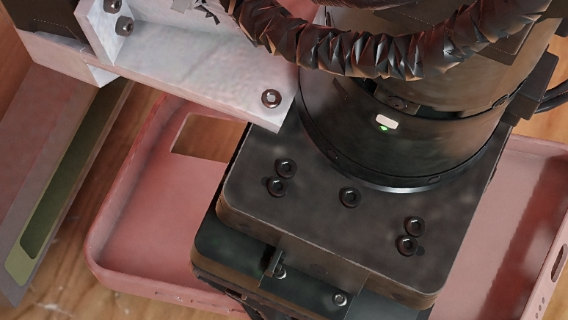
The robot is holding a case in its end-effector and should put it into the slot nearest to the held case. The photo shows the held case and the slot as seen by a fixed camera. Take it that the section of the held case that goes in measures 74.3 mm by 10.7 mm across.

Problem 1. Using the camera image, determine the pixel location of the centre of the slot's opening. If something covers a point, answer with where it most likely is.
[77, 153]
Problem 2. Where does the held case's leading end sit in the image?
[125, 176]
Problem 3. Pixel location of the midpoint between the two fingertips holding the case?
[331, 223]
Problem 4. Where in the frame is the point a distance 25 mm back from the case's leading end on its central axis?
[192, 189]
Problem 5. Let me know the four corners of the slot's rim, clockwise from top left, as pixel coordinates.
[121, 47], [135, 67], [33, 262], [18, 242]
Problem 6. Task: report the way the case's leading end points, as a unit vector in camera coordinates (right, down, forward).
[-0.86, -0.16, 0.48]
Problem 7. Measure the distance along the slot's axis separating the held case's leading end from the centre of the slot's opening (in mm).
18.0
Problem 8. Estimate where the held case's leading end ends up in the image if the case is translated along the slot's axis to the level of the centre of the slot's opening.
[78, 167]
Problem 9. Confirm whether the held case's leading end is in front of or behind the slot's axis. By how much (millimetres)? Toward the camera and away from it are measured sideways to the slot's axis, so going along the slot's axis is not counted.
2.0 mm behind
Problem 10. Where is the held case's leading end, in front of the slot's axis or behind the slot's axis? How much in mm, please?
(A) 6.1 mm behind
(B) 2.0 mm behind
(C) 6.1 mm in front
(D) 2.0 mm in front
B
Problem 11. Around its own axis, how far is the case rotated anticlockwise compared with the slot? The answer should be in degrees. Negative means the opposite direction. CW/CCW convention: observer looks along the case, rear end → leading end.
0
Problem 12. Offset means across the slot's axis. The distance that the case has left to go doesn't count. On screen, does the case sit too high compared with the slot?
No
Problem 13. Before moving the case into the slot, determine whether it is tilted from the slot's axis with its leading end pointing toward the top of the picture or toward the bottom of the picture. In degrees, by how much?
0 deg
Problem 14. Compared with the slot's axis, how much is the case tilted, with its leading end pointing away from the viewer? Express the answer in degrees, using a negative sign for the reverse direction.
-1
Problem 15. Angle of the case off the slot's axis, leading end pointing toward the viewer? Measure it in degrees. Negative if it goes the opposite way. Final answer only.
1
